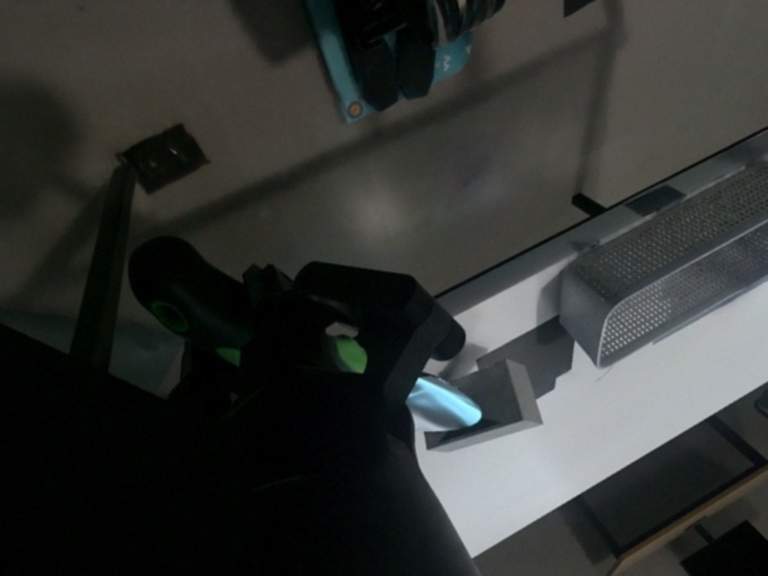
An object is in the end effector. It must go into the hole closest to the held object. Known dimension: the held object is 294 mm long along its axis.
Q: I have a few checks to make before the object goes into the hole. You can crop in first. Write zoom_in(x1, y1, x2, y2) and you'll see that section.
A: zoom_in(260, 216, 620, 576)
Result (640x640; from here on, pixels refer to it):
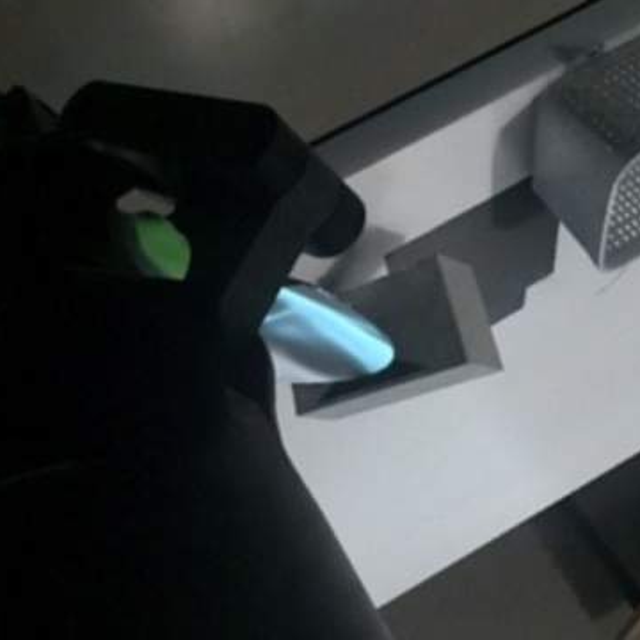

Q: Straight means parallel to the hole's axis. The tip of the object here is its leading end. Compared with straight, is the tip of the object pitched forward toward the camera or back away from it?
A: The tip is pitched back away from the camera.

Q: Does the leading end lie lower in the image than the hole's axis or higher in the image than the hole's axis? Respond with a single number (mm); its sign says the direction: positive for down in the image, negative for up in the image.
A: 0

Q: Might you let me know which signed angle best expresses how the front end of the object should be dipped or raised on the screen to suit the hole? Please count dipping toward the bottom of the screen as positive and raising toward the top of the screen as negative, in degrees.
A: -8.7°

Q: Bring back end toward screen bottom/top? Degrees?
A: Toward screen bottom, 8.7°

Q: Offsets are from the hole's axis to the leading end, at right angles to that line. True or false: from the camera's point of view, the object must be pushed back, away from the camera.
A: False

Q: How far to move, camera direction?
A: 2 mm toward the camera.
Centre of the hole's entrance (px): x=368, y=376
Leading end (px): x=362, y=374
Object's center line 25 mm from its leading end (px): x=340, y=362
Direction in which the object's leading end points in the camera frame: [0.54, 0.46, 0.71]
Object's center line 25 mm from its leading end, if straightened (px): x=331, y=369
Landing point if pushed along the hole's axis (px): x=365, y=375
